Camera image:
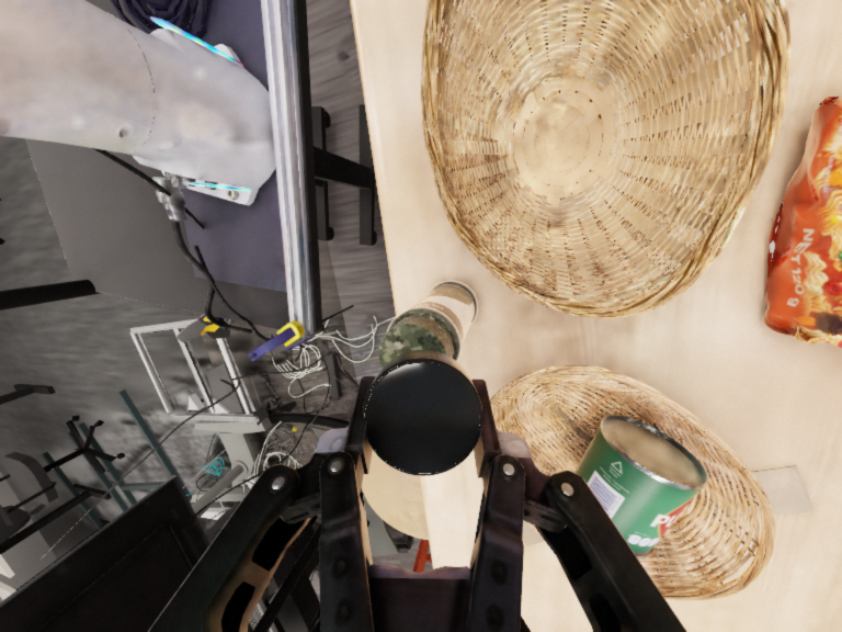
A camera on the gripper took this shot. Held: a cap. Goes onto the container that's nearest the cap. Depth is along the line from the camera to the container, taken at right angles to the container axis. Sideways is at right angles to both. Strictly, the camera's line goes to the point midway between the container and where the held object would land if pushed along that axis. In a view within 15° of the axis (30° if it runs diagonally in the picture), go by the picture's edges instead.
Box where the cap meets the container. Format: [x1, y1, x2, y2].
[310, 270, 510, 470]
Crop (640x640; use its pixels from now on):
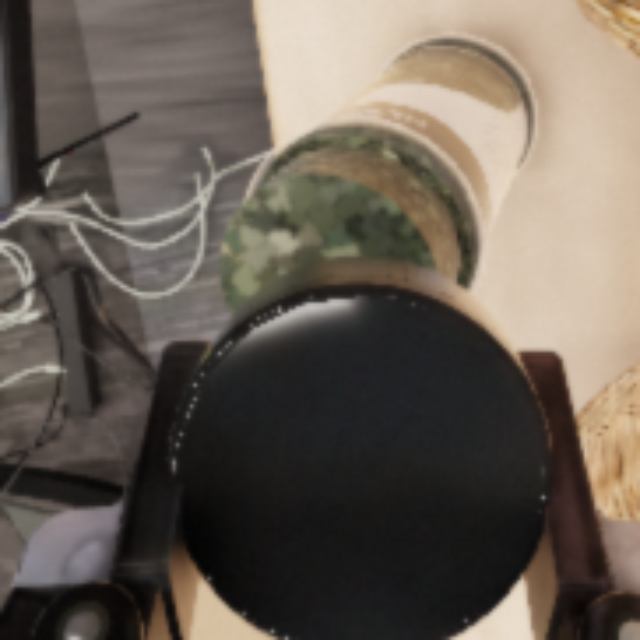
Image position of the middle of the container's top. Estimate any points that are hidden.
(326,284)
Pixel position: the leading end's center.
(362,420)
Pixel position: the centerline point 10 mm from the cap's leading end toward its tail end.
(361,447)
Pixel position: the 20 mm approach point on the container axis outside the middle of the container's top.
(285,338)
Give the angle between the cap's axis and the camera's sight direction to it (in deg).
20
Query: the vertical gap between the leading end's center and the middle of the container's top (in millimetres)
26.7
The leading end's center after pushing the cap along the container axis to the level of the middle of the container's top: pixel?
(405,335)
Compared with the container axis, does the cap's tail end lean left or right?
right
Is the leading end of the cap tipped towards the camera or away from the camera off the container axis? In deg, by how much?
19° away
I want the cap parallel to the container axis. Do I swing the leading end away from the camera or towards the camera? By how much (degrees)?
19° towards
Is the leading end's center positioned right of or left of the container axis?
right
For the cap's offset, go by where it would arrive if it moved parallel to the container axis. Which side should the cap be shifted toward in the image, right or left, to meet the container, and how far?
Left, 16.5 mm
